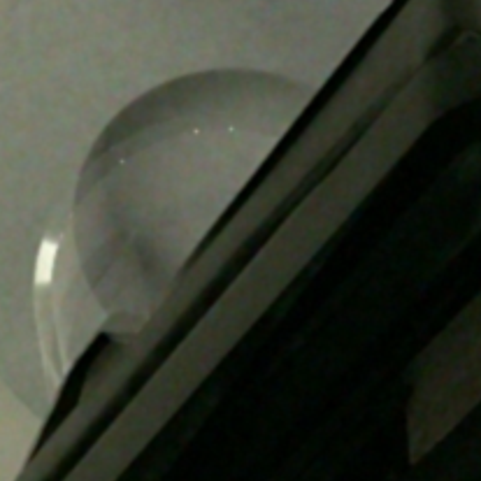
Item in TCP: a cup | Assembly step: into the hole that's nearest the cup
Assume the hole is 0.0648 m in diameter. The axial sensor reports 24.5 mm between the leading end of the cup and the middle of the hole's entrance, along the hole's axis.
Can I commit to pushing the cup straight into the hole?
Not yet. Swing the cup's tail end 12.5 degrees left and 4.7 degrees away from the camera, pivoting on its leading end. Then guide it straight in.
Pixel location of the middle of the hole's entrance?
(239, 231)
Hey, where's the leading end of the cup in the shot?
(219, 288)
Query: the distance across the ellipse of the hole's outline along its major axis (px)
341 px
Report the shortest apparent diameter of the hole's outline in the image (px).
311 px
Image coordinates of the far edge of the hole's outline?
(195, 375)
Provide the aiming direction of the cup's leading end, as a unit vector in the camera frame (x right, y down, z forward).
[-0.12, -0.25, 0.96]
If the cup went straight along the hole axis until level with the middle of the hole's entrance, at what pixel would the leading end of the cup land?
(237, 230)
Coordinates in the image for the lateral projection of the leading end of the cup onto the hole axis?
(222, 288)
